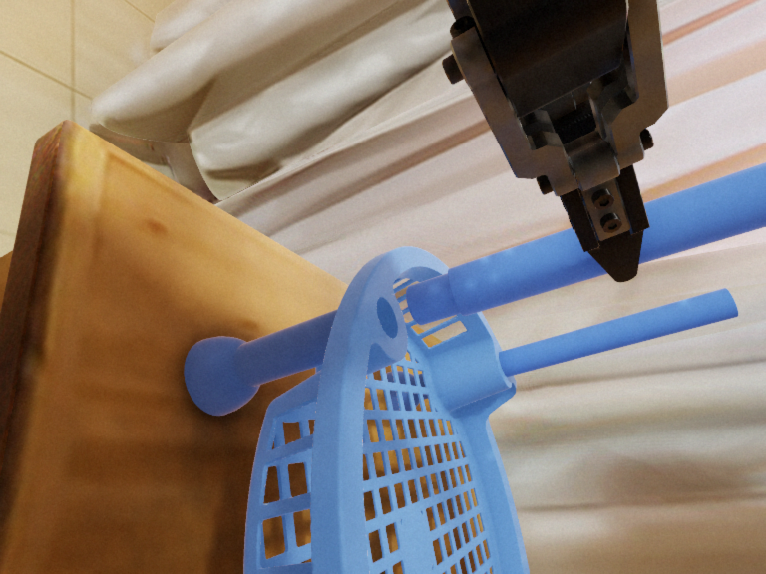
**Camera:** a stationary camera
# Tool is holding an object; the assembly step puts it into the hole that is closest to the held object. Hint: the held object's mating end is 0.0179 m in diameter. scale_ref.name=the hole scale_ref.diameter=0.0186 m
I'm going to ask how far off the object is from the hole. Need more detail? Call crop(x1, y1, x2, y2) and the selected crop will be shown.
crop(350, 180, 570, 400)
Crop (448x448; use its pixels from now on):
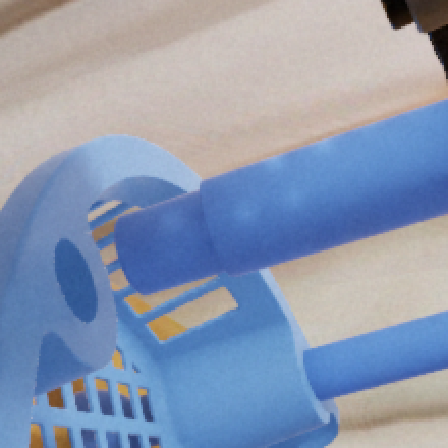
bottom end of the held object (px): (129, 257)
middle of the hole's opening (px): (76, 280)
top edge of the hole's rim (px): (62, 239)
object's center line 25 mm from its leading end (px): (240, 221)
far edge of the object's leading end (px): (140, 253)
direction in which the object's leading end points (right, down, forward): [-0.89, 0.30, 0.33]

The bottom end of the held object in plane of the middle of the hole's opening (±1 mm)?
no
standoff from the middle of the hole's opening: 12 mm
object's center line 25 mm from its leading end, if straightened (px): (238, 219)
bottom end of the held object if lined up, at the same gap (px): (126, 263)
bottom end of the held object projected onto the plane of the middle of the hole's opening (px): (79, 274)

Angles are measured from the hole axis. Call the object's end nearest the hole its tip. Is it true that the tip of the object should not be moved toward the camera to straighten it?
Yes

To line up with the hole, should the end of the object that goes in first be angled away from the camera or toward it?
away

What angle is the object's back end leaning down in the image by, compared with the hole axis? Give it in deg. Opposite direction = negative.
+1.4

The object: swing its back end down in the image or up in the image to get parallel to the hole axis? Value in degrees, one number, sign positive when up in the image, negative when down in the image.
+1.4

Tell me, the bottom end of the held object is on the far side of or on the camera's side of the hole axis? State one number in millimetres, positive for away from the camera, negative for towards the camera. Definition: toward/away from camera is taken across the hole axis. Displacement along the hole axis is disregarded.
+3
